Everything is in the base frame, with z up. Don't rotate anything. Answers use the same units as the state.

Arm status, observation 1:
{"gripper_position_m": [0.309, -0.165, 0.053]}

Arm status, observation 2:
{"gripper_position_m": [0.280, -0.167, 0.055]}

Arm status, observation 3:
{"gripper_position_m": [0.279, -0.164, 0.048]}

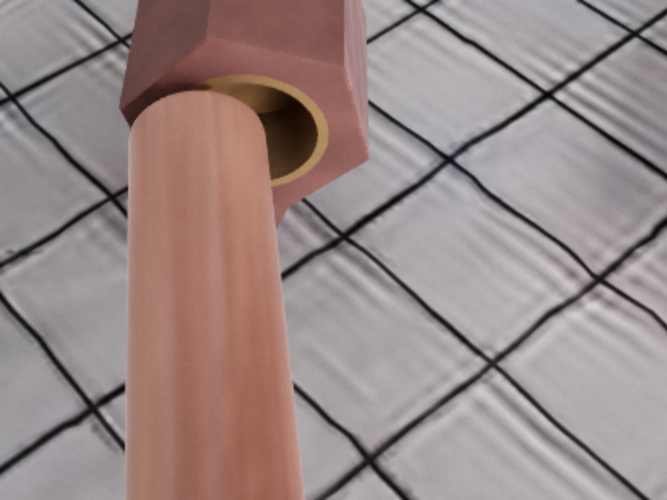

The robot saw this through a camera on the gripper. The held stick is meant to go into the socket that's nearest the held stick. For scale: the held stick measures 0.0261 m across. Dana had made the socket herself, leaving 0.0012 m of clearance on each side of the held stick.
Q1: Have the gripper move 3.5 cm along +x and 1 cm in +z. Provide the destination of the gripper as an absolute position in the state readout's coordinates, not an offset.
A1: [0.314, -0.164, 0.058]
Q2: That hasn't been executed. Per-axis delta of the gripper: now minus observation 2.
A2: [-0.001, 0.003, -0.007]
